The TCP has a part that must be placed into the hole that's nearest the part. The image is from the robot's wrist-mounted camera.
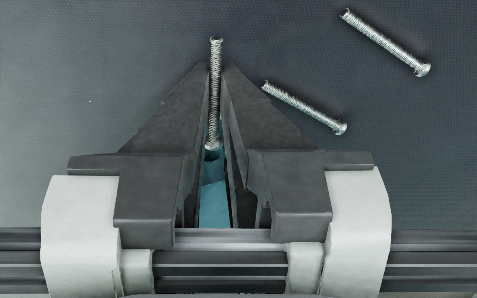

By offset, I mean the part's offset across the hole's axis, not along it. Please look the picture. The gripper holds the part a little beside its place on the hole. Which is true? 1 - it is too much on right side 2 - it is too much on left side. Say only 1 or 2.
1

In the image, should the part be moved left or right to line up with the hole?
Left

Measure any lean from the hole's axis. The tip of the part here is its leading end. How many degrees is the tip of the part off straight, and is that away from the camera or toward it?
13°, toward the camera

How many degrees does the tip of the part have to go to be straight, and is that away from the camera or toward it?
13°, away from the camera
